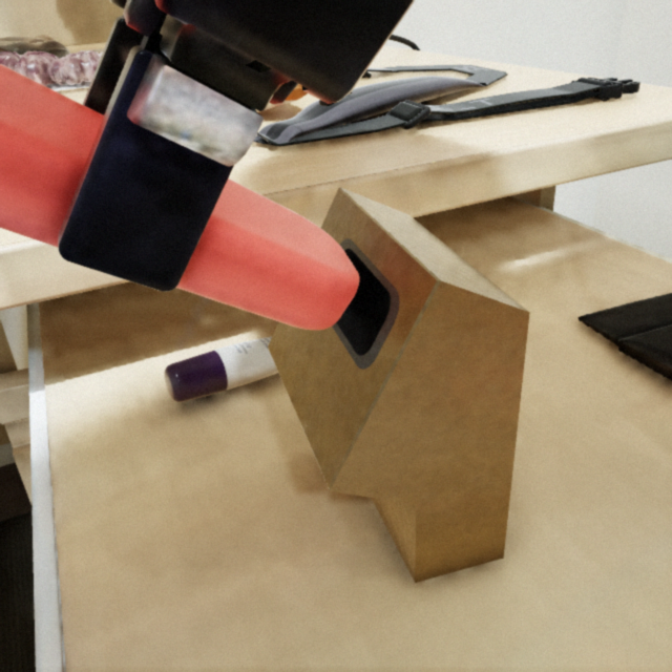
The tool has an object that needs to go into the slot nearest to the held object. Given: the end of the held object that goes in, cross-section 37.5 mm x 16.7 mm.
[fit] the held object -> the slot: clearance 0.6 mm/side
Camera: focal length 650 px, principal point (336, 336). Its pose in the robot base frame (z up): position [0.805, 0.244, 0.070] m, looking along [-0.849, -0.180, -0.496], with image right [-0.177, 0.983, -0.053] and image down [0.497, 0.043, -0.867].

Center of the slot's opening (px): (353, 297)
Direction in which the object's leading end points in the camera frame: [0.80, 0.30, 0.52]
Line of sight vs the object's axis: 60.0°
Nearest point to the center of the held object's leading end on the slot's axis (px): (331, 290)
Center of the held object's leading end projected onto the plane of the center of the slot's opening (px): (362, 292)
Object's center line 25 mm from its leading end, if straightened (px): (248, 255)
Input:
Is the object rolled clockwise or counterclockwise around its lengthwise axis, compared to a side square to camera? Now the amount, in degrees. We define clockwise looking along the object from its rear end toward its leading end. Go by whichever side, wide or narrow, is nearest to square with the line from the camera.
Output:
20.5° clockwise
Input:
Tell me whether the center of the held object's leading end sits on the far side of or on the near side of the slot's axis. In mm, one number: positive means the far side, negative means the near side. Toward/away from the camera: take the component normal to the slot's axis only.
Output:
-3.9
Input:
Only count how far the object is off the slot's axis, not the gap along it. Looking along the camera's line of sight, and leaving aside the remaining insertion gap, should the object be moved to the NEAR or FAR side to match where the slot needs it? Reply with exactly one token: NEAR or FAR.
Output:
FAR
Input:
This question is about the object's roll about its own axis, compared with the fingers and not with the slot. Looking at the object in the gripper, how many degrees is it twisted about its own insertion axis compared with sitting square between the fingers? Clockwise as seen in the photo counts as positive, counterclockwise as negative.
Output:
5.4°
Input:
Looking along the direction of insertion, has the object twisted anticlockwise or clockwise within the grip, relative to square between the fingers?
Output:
clockwise
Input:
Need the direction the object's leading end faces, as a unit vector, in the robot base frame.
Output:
[-0.44, 0.71, -0.56]
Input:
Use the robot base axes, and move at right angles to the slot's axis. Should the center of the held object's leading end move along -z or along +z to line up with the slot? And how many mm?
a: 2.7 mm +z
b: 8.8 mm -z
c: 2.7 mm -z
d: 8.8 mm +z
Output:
c
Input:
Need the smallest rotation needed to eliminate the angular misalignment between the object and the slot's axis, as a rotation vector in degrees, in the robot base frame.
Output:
[6, 1, -3]
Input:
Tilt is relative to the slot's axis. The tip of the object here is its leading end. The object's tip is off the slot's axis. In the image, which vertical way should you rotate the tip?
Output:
Up
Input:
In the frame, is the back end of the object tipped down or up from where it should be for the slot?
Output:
up
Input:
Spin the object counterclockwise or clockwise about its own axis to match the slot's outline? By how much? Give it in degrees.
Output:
5.9° counterclockwise
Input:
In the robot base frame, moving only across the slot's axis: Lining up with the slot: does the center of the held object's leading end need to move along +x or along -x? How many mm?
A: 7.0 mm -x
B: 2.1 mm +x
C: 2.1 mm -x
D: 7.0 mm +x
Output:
C
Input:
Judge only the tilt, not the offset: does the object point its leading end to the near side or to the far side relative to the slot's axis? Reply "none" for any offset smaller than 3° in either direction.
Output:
Far side
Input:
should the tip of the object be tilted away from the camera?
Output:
no
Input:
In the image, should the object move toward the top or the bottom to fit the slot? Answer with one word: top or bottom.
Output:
bottom
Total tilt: 6.4°
